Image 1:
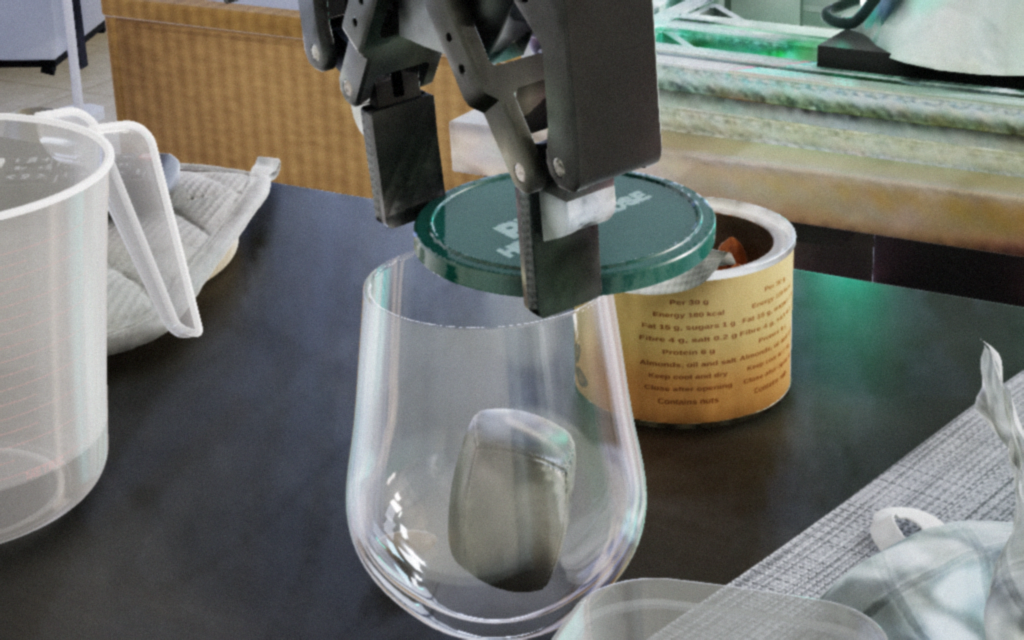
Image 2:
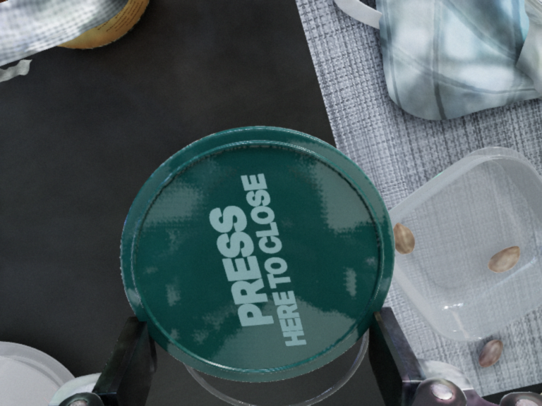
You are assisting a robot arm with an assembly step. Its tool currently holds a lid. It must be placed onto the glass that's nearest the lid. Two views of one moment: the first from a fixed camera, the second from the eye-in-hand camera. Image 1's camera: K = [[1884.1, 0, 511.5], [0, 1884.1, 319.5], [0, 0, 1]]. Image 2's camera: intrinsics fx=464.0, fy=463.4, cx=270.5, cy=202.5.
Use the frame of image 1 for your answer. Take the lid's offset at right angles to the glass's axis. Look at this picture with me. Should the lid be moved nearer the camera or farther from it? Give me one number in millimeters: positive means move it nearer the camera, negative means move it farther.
+18 mm
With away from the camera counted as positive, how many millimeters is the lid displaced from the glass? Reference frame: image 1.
18 mm
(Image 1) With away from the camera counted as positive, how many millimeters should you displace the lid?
-18 mm
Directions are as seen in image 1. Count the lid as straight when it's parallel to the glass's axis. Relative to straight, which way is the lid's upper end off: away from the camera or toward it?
Its upper end is off toward the camera.
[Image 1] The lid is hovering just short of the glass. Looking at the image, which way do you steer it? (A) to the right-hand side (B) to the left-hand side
B
